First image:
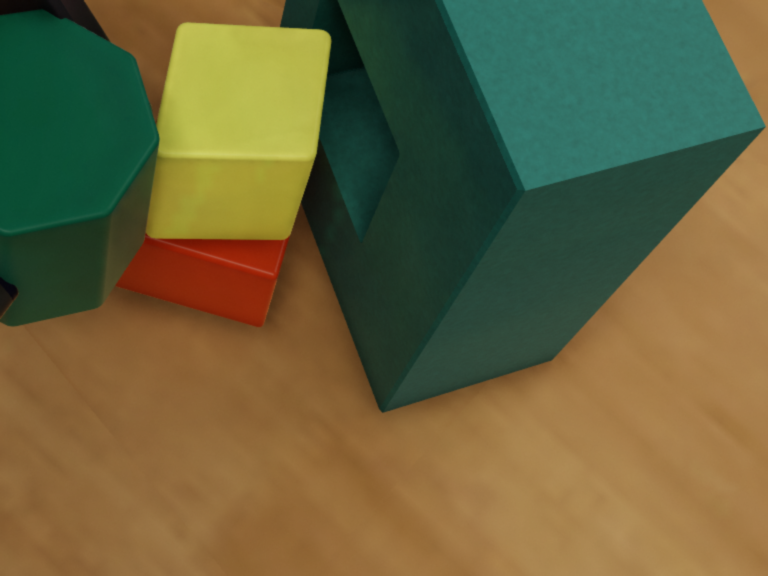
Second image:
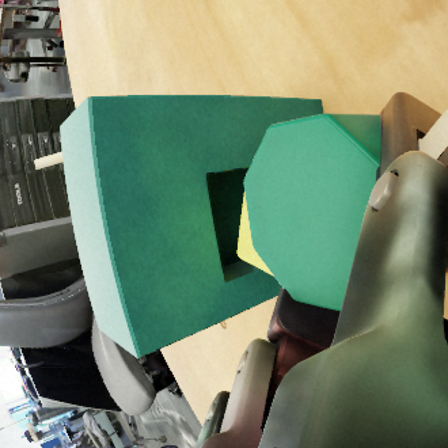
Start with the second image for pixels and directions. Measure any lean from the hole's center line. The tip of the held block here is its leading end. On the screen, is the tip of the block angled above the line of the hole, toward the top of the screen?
Yes
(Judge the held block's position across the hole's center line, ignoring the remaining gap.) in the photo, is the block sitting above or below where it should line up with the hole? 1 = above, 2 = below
1
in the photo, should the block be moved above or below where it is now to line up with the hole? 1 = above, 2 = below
2
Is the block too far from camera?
No
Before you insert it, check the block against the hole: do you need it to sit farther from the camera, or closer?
Farther
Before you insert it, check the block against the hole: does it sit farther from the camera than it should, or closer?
Closer
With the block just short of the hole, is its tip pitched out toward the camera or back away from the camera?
Back away from the camera
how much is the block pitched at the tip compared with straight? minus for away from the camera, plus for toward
-2°
